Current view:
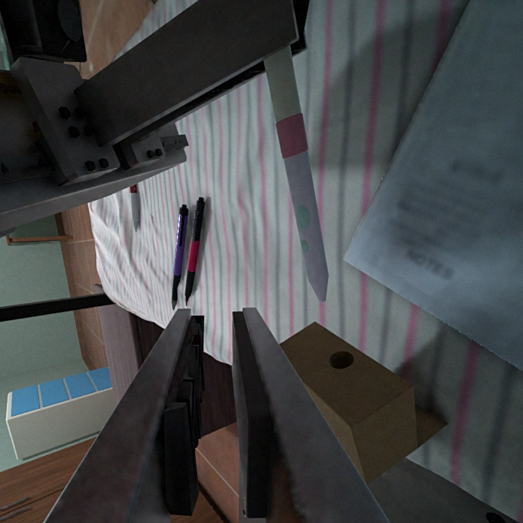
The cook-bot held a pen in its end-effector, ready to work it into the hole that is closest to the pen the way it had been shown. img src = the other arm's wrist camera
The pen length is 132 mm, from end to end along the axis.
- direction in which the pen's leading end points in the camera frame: [0.32, 0.84, 0.44]
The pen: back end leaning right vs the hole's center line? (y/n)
yes
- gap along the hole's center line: 27 mm
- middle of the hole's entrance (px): (341, 359)
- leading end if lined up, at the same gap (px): (330, 316)
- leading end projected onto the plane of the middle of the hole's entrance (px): (333, 342)
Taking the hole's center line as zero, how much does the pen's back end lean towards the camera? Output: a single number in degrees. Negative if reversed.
-9
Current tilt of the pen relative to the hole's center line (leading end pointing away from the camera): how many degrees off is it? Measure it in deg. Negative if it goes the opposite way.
-9
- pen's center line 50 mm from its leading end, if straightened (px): (294, 195)
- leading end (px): (322, 300)
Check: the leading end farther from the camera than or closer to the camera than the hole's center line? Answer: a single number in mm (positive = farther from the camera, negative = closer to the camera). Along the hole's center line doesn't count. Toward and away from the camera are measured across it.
13
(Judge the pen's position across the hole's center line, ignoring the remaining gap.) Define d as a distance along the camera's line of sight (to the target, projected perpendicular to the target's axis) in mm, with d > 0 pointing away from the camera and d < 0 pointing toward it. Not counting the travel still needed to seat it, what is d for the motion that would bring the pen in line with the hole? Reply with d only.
-13
